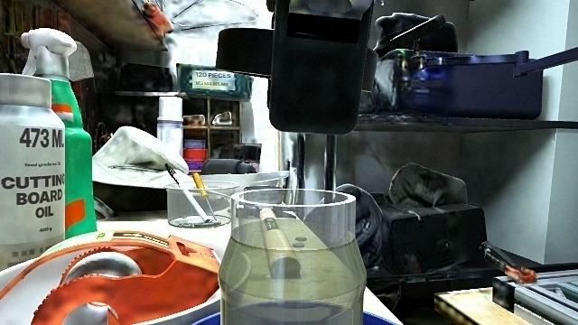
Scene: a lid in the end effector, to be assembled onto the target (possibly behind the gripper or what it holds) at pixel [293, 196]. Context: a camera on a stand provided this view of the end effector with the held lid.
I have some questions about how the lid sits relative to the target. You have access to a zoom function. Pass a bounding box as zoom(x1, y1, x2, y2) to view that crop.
zoom(110, 0, 390, 280)
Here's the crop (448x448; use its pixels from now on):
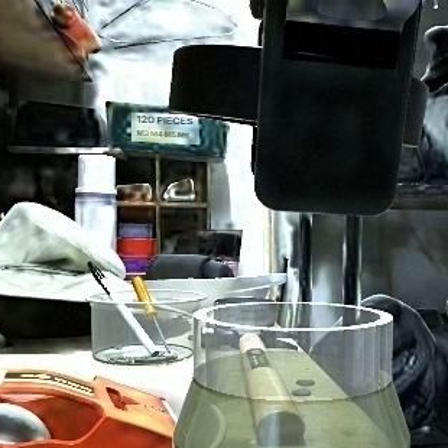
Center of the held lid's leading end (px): (293, 130)
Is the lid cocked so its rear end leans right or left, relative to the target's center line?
Right
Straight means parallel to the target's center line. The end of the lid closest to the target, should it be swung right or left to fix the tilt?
It should be swung right.
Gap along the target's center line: 37.3 mm
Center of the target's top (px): (293, 313)
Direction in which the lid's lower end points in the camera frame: [-0.14, 0.97, 0.21]
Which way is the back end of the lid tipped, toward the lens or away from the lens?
Toward the lens
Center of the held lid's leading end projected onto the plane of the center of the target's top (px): (291, 313)
